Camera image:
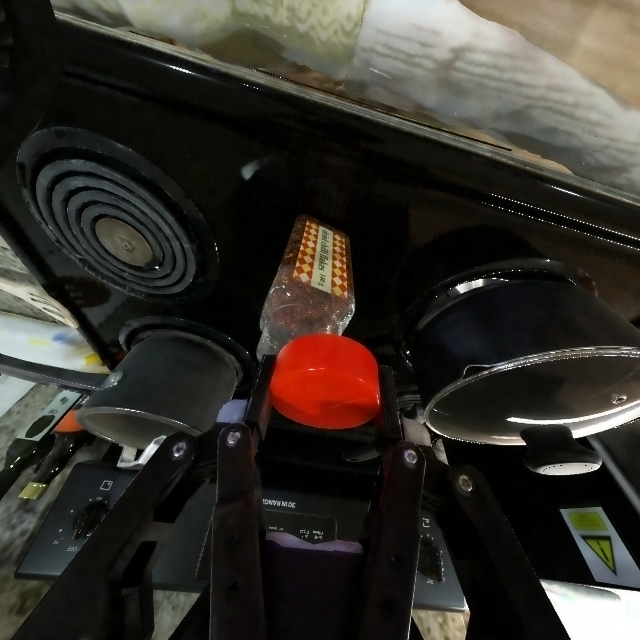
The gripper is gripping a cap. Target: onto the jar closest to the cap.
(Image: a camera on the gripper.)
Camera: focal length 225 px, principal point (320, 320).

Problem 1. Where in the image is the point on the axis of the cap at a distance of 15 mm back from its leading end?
(324, 392)

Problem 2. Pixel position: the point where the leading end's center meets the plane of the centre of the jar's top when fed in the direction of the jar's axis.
(326, 358)

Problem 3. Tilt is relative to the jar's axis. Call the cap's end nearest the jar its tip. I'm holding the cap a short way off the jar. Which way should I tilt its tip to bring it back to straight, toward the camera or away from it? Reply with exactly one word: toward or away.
toward

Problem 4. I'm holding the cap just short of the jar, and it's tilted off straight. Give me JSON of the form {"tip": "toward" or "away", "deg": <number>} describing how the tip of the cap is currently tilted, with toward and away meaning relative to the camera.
{"tip": "away", "deg": 4}

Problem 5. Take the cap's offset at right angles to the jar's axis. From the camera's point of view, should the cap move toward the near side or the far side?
Toward the far side.

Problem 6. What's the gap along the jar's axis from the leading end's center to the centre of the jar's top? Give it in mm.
7.1 mm

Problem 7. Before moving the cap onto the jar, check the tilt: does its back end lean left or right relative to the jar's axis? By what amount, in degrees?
Left, 2°

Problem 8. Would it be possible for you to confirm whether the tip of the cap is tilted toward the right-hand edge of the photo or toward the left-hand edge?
It is tilted toward the right-hand edge.

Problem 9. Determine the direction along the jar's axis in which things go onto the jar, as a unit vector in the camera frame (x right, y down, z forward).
[0.07, -0.70, 0.71]

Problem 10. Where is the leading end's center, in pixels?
(326, 368)

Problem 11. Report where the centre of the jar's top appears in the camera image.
(297, 360)

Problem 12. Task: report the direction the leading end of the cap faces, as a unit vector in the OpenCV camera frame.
[0.10, -0.65, 0.75]
